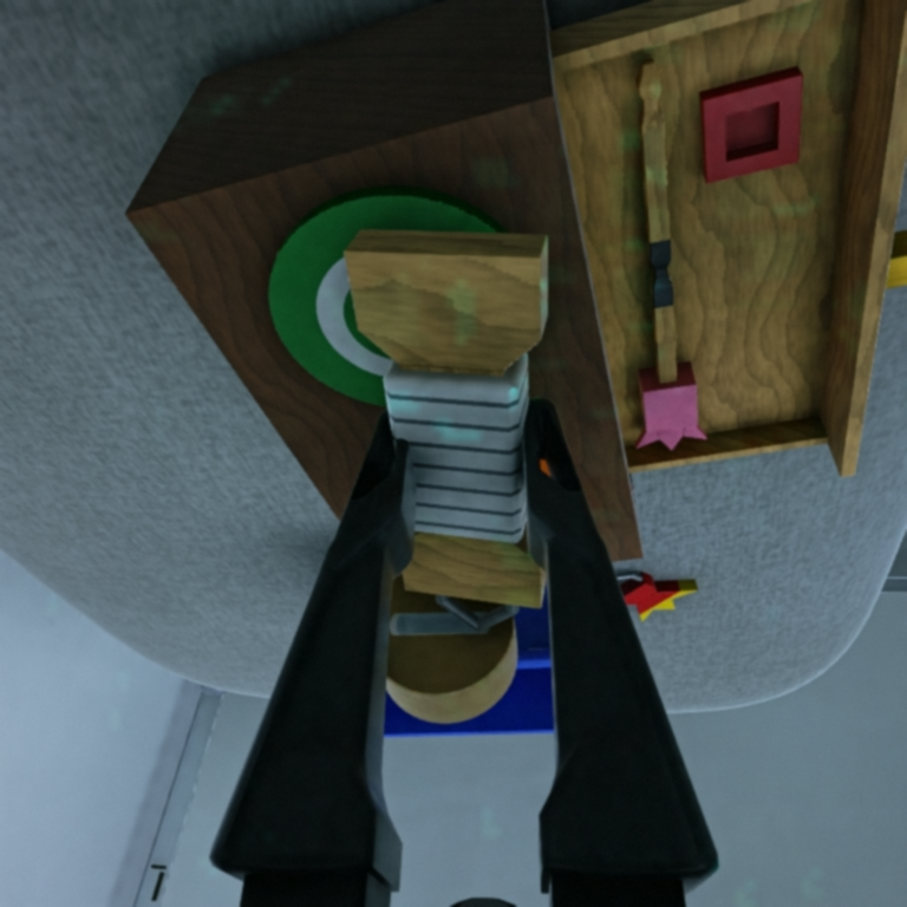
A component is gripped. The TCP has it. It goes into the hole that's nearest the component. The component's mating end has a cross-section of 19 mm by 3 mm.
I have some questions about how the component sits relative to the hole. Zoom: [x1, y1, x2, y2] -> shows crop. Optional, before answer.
[270, 360, 630, 720]
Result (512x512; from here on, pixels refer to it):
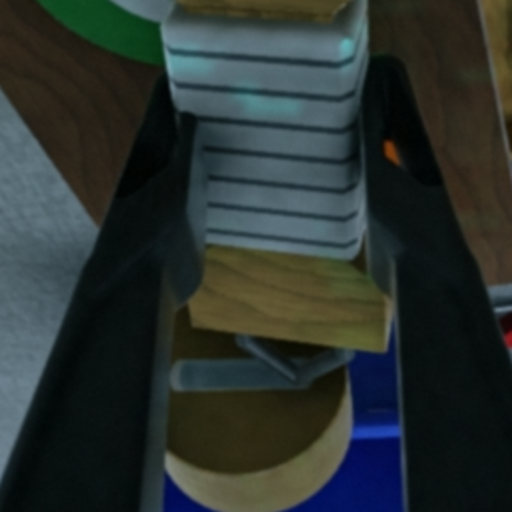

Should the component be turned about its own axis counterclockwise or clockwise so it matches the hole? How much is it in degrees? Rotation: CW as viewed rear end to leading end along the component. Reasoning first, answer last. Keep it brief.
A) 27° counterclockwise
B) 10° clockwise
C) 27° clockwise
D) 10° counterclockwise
Across its leading end, its midline runs from (285, 380) to (310, 383)
Matched to the hole, that would run from (284, 382) to (310, 382)
So it's rolled about 10° clockwise
Answer: D

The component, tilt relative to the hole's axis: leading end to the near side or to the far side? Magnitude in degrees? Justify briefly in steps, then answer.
Leading end at (297, 382)
50 mm back along its center line: (277, 153)
If it were straight, that would be at (264, 200)
The difference has a component of 47.0 px to the far side
At about 6.04 px/mm, that's 47.0 / 6.04 = 7.8 mm
Its rear end leans asin(7.8 / 50) = 9° that way, so its leading end points to the near side
Answer: near side, 9°

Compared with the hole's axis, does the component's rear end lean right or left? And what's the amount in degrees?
right, 4°

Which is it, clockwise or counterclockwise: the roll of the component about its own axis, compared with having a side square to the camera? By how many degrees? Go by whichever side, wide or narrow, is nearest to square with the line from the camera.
clockwise, 16°

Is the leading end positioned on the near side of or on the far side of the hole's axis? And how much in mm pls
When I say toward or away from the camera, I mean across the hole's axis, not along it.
near side, 4.5 mm

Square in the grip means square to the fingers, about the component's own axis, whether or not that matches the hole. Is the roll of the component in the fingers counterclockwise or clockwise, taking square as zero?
clockwise
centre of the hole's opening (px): (241, 373)
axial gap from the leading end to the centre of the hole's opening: 1.4 mm
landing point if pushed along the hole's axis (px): (298, 385)
